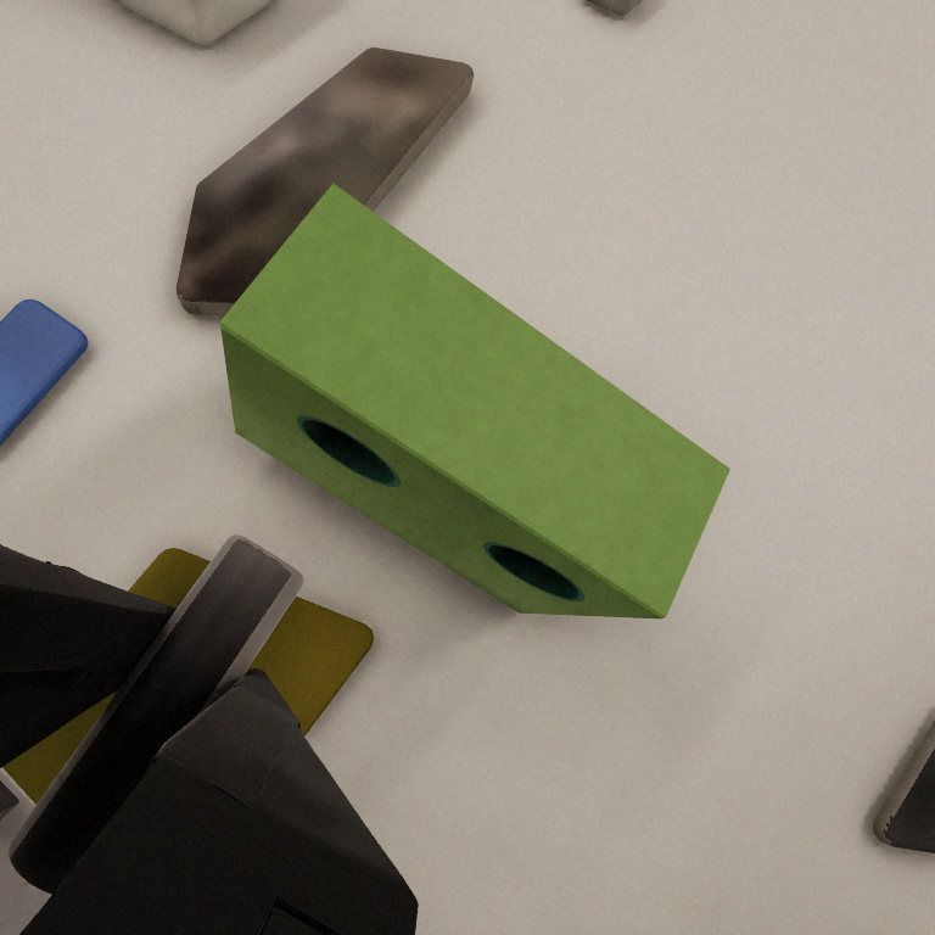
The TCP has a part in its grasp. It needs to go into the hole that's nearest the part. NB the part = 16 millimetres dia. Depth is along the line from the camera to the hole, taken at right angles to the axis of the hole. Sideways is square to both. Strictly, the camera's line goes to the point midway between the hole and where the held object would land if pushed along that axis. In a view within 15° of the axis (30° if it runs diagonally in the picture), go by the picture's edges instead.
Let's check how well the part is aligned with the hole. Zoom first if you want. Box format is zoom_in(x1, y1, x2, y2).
zoom_in(0, 280, 560, 840)
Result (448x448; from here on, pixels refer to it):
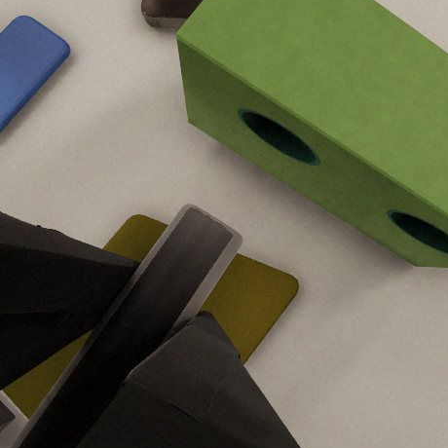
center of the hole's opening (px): (278, 138)
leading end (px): (216, 219)
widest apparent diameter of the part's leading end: 70 px
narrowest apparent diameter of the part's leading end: 2 px
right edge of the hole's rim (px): (314, 161)
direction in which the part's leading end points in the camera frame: [0.50, -0.82, 0.29]
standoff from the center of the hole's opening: 24.6 mm
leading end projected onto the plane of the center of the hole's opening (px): (274, 133)
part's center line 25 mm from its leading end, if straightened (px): (149, 318)
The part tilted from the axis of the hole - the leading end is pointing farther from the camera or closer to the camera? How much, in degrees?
2° closer
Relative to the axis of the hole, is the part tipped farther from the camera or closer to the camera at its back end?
farther
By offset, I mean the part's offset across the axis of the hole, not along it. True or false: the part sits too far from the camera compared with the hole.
False
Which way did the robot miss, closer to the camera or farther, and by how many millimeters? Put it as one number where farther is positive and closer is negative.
-1.5 mm
